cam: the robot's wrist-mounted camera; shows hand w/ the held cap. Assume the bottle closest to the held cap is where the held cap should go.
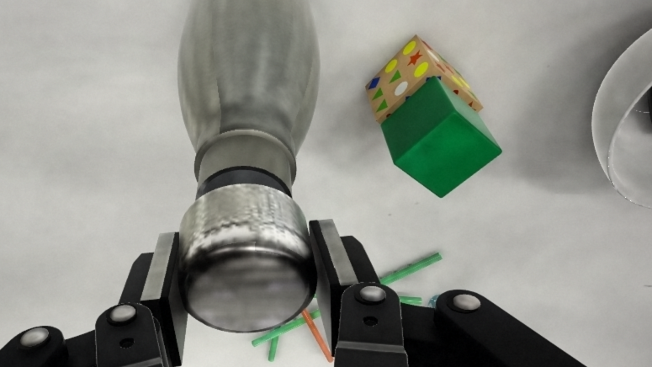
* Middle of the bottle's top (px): (244, 205)
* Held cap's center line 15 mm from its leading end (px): (245, 266)
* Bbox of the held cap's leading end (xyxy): [179, 180, 305, 272]
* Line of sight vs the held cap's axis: 44°
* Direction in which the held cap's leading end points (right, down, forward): [-0.06, -0.67, 0.74]
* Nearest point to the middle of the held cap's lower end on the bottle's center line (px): (243, 230)
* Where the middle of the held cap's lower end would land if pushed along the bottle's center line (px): (243, 205)

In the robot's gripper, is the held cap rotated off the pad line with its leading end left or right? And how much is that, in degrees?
0°

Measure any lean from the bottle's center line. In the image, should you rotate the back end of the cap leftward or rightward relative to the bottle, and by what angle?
Leftward, 4°

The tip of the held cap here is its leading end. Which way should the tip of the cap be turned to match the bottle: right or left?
Right
